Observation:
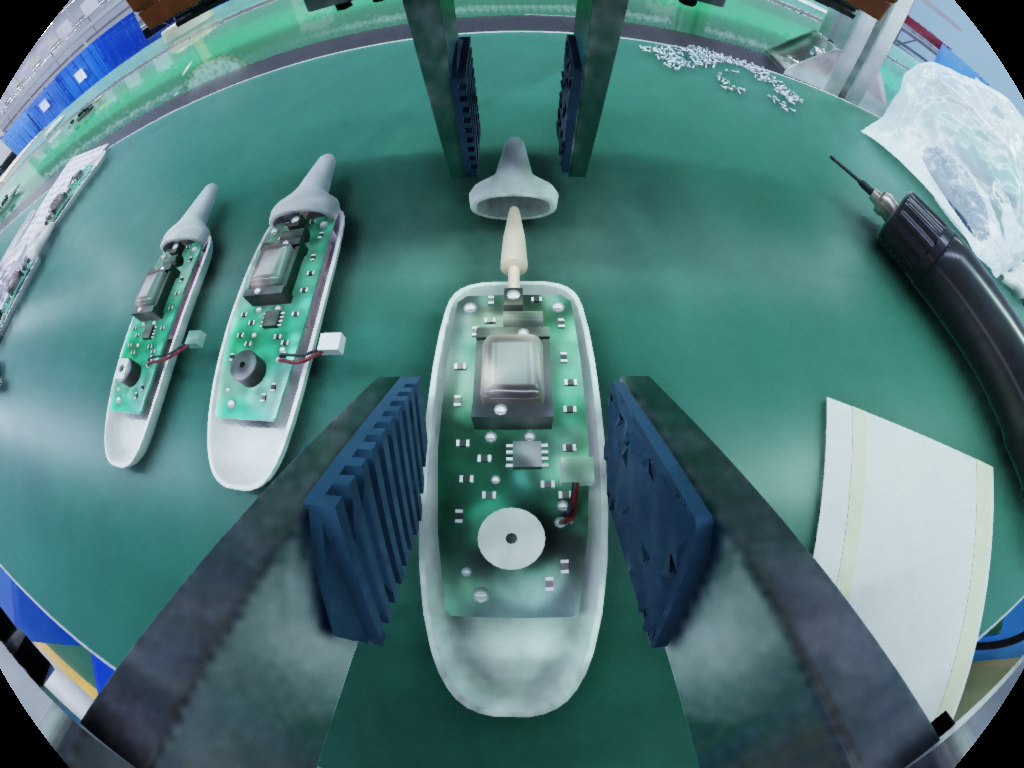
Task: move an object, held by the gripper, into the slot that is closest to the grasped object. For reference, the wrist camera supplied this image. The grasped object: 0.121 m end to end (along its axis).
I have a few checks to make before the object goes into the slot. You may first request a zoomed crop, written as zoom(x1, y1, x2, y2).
zoom(440, 160, 570, 290)
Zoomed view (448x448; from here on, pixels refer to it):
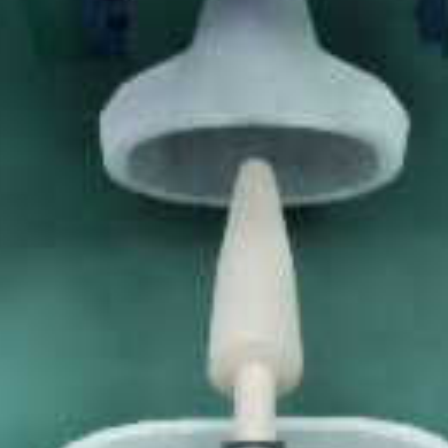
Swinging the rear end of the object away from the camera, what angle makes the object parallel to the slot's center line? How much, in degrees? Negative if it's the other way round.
+8
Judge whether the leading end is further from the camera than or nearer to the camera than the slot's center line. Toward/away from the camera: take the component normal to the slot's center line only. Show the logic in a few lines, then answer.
Leading end at [255, 171], slot at [252, 161]
Gap along the axis ≈ 3.5 mm
Pushed straight in, it lands at [256, 143]
Its miss has a component of 18.5 px nearer to the camera
Scale that way ≈ 8.11 px/mm
Offset = 18.5 / 8.11 = 2.3 mm
Answer: nearer
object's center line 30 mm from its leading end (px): [254, 427]
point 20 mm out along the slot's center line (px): [249, 338]
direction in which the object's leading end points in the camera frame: [0.01, -0.88, 0.48]
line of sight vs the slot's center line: 44°
